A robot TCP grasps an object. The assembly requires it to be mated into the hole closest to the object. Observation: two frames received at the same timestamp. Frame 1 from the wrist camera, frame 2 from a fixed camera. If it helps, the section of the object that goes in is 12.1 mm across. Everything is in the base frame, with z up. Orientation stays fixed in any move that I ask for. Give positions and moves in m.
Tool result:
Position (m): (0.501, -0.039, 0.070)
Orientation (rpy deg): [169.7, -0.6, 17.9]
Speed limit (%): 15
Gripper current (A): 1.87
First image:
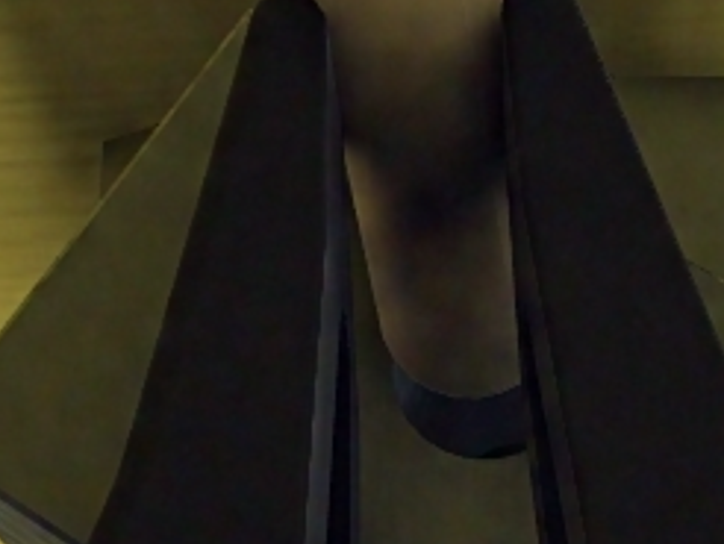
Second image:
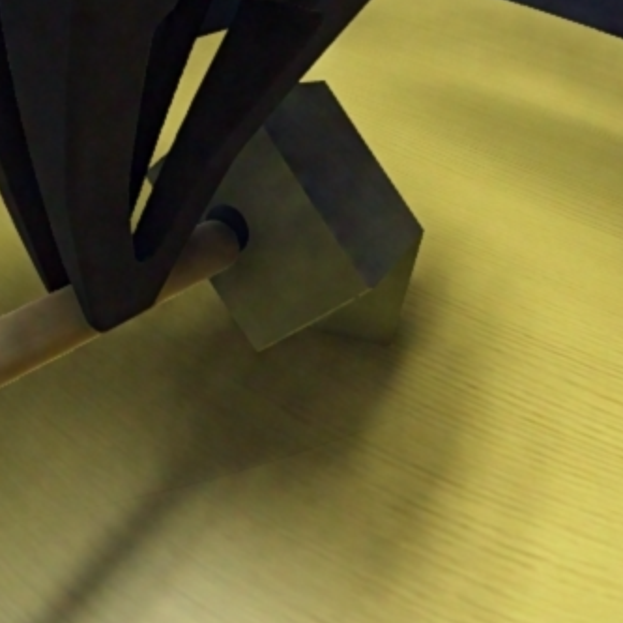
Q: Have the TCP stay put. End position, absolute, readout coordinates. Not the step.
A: (0.501, -0.039, 0.070)

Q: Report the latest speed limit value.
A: 15%
